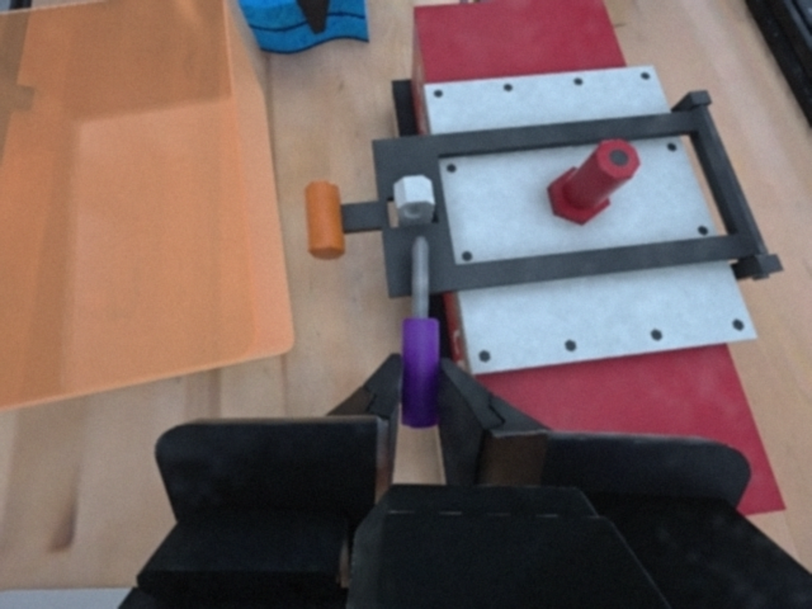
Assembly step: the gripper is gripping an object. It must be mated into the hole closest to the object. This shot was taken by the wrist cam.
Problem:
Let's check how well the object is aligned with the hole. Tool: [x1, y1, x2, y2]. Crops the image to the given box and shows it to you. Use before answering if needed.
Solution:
[340, 130, 510, 300]
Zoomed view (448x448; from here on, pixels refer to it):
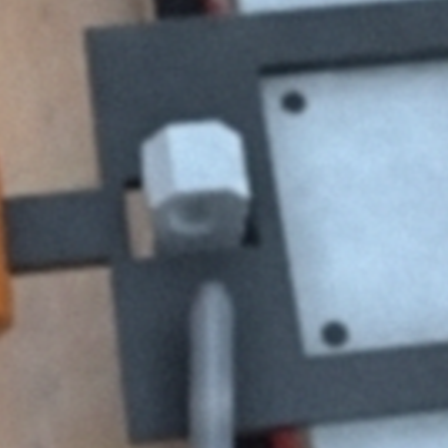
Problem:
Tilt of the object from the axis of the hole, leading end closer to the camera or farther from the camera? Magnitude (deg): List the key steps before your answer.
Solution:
If it were straight, the object would be seen about 65° from end-on
It's seen about 69° from end-on
Its tail end leans 69 - 65 = 4° farther from the camera, so its leading end points closer to the camera
Final answer: closer, 4°
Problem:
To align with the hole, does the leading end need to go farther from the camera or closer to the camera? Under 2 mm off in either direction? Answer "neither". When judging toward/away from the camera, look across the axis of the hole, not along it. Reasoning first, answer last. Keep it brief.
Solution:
Leading end at (212, 284), hole at (199, 217)
Gap along the axis ≈ 13.6 mm
Pushed straight in, it lands at (201, 206)
Its miss has a component of 10.9 px closer to the camera
Scale that way ≈ 3.23 px/mm
Offset = 10.9 / 3.23 = 3.4 mm
Final answer: farther
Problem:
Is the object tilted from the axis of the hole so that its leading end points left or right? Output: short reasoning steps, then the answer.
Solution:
Leading end at (212, 284)
20 mm back along its center line: (211, 408)
If it were straight, that would be at (229, 405)
The difference has a component of 18.4 px left
At about 6.54 px/mm, that's 18.4 / 6.54 = 2.8 mm
Its tail end leans asin(2.8 / 20) = 8° that way, so its leading end points right
Final answer: right
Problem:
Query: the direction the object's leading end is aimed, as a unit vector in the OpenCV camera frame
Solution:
[0.01, -0.99, 0.13]
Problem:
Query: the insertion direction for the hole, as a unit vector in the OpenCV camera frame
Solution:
[-0.12, -0.97, 0.19]
